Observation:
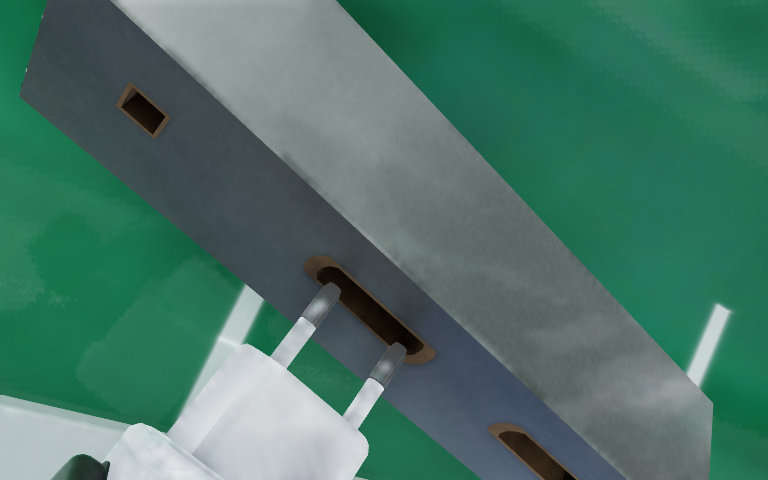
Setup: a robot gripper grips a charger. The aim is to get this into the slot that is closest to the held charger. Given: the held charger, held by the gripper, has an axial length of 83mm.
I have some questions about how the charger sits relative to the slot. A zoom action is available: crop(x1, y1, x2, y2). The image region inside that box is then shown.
crop(200, 190, 490, 480)
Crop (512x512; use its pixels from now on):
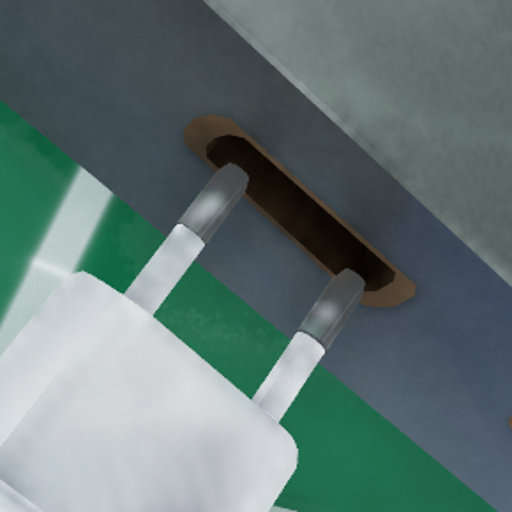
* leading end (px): [300, 221]
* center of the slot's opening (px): [302, 216]
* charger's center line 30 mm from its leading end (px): [131, 458]
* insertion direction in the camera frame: [0.39, -0.69, 0.62]
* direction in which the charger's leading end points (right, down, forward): [0.55, -0.73, 0.40]
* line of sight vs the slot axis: 59°
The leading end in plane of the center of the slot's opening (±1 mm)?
yes
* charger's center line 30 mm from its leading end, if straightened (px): [169, 467]
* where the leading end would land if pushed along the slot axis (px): [302, 217]
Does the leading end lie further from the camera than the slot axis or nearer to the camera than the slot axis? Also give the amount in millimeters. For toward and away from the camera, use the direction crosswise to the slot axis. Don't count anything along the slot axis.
further, 0.3 mm
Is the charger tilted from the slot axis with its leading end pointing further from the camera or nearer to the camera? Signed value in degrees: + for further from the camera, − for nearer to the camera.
-14
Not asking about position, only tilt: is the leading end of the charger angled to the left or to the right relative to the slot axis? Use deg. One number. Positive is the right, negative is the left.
7
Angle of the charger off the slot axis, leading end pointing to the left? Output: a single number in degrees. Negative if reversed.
-7
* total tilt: 16°
